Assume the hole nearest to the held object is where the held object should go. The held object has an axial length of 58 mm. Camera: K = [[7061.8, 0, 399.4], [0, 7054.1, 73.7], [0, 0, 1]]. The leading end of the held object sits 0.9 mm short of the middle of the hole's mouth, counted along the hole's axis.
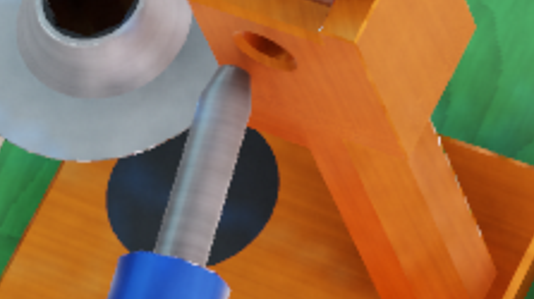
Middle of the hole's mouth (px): (264, 50)
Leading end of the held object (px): (235, 69)
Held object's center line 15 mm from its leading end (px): (198, 192)
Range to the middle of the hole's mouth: 78.9 cm
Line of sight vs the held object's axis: 74°
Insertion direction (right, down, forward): [0.42, -0.84, 0.34]
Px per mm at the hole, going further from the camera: 3.0
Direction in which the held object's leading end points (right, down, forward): [0.27, -0.92, 0.27]

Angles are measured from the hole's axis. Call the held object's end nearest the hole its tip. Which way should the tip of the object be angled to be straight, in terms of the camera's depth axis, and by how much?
Away from the camera, 3°

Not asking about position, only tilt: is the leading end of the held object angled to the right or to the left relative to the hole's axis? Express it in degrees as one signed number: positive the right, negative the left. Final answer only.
-10

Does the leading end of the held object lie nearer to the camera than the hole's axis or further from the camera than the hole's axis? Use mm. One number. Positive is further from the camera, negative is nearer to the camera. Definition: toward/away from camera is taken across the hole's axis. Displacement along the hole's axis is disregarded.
7.7

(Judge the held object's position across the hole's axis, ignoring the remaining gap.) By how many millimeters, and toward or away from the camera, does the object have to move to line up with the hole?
7.7 mm toward the camera.
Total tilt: 10°
